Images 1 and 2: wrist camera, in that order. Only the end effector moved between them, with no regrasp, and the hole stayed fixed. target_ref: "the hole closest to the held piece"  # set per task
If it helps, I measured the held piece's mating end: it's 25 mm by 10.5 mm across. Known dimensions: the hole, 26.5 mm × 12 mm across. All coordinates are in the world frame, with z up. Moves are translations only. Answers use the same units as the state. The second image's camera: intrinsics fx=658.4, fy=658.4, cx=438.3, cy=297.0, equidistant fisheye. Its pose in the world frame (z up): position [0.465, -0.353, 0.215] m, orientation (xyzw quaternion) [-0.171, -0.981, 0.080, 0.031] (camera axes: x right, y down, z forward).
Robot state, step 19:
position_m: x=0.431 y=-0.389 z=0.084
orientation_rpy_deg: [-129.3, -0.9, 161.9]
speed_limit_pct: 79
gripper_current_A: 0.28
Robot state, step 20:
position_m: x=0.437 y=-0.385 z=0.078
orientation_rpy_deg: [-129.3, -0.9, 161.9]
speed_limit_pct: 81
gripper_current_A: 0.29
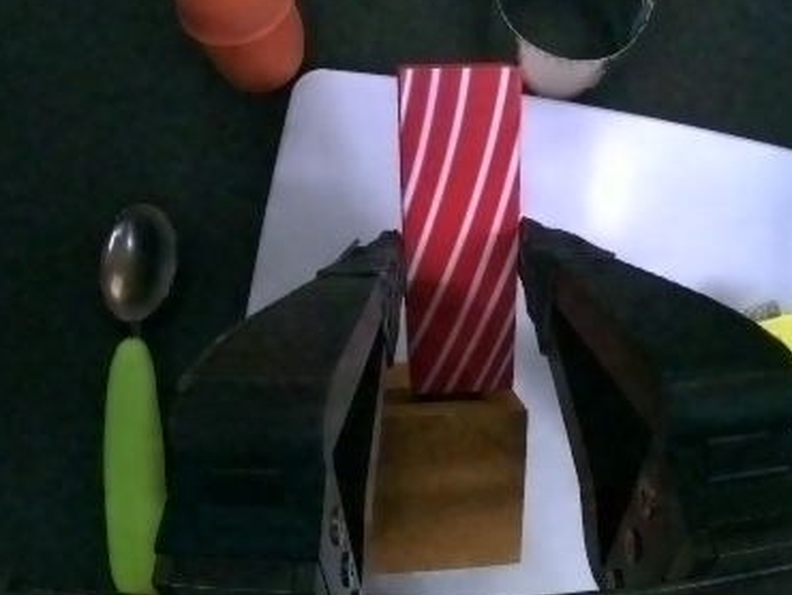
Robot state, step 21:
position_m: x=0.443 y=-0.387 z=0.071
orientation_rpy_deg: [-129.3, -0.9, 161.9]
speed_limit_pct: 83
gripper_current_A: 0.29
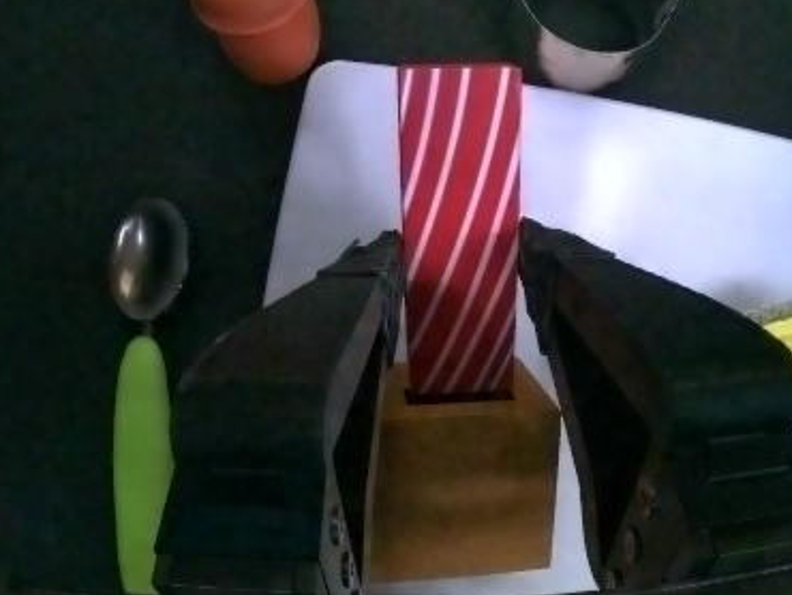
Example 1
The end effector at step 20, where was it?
x=0.437 y=-0.385 z=0.078
